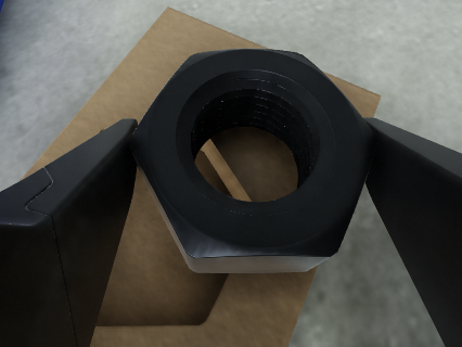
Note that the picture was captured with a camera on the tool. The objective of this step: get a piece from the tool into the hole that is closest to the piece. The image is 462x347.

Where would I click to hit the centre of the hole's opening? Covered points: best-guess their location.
(146, 212)

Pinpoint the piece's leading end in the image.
(243, 176)

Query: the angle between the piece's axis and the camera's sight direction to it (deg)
20°

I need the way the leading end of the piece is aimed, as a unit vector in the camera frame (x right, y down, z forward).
[0.00, 0.53, 0.85]

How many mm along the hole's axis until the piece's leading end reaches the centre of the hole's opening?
1.7 mm

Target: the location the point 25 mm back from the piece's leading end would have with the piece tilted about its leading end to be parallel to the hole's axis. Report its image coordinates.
(252, 139)

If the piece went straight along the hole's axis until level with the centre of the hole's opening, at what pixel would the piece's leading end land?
(243, 178)

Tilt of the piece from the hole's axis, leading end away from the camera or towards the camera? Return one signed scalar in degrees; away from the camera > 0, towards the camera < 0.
2

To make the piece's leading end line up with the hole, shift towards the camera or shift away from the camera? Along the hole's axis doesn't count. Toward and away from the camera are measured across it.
towards

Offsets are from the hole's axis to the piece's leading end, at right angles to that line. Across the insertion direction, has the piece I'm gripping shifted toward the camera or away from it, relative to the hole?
It has shifted away from the camera.

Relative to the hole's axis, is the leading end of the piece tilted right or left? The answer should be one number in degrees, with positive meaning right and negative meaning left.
0

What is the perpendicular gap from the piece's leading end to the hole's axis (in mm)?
30.6 mm
